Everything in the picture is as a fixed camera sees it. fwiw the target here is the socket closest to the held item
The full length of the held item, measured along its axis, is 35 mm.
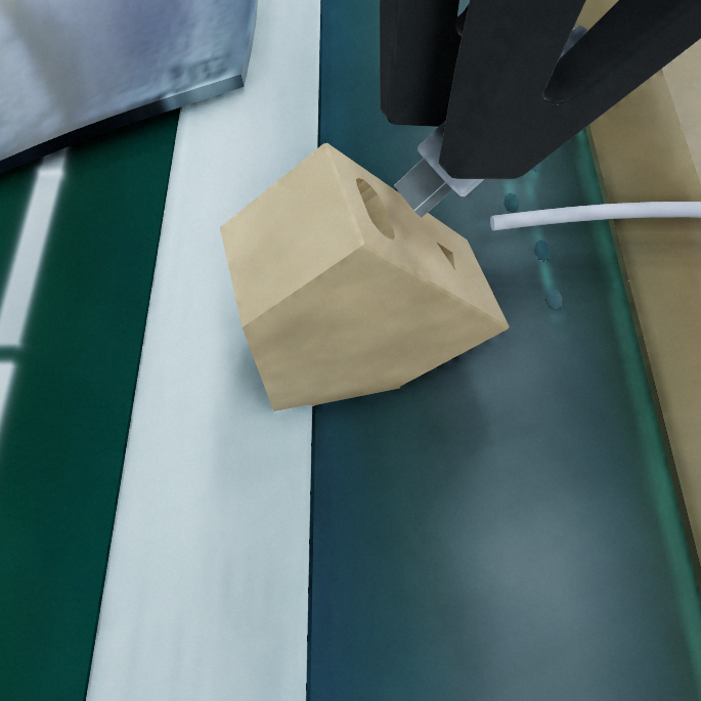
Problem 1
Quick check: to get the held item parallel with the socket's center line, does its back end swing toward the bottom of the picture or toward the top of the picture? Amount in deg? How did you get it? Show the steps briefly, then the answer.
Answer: Leading end at x=407, y=201
10 mm back along its center line: x=456, y=156
If it were straight, that would be at x=460, y=164
The difference has a component of 8.8 px toward the top of the picture
At about 6.44 px/mm, that's 8.8 / 6.44 = 1.4 mm
Its back end leans asin(1.4 / 10) = 8° that way, so its leading end points toward the bottom of the picture
Answer: 8° down

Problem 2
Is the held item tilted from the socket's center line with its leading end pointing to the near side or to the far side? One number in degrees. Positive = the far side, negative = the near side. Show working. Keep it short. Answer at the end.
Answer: If it were straight, the held item would be seen about 75° from end-on
It's seen about 84° from end-on
Its back end leans 84 - 75 = 9° to the far side, so its leading end points to the near side
Answer: -9

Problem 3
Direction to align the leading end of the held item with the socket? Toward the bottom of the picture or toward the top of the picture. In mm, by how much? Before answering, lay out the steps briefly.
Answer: Leading end at x=407, y=201, socket at x=375, y=208
Gap along the axis ≈ 5.7 mm
Pushed straight in, it lands at x=379, y=220
Its miss has a component of 12.8 px toward the bottom of the picture
Scale that way ≈ 5.98 px/mm
Offset = 12.8 / 5.98 = 2.1 mm
Answer: 2.1 mm up

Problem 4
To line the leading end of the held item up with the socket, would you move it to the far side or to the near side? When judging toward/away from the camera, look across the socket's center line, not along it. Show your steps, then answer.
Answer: Leading end at x=407, y=201, socket at x=375, y=208
Gap along the axis ≈ 5.7 mm
Pushed straight in, it lands at x=379, y=220
Its miss has a component of 4.3 px to the near side
Scale that way ≈ 1.89 px/mm
Offset = 4.3 / 1.89 = 2.3 mm
Answer: far side
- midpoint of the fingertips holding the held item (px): x=447, y=146
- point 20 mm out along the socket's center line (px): x=478, y=134
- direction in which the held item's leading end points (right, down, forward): [-0.66, 0.66, 0.36]
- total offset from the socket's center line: 3.1 mm
